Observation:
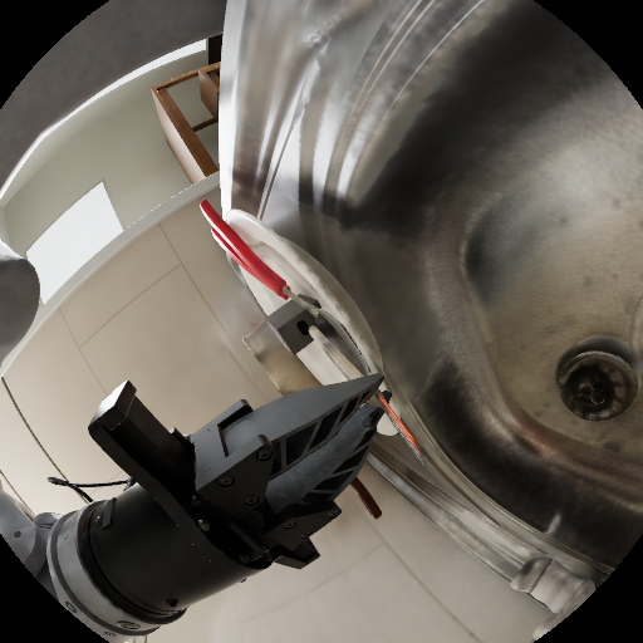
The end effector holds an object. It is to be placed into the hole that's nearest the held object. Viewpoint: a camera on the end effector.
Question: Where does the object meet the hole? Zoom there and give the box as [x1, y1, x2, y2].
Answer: [240, 280, 370, 410]
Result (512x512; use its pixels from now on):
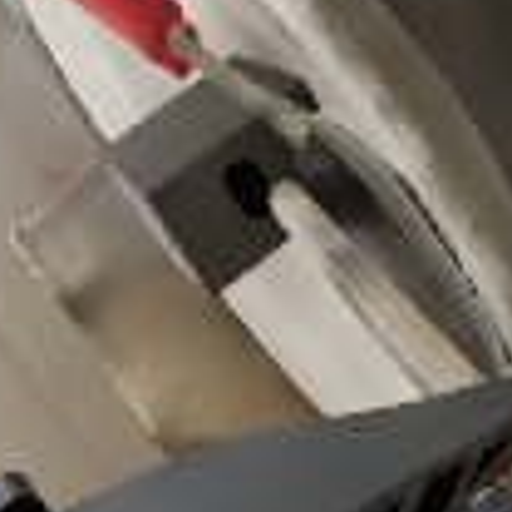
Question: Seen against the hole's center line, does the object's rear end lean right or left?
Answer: left
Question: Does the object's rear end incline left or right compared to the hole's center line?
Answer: left
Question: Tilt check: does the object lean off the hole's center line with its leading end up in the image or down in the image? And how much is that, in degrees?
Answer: up, 1 degree
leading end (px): (292, 207)
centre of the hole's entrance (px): (250, 189)
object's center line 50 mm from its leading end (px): (377, 308)
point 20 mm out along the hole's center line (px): (289, 217)
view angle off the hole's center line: 29 degrees
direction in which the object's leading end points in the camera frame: [-0.29, -0.28, 0.91]
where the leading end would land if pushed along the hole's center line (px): (255, 181)
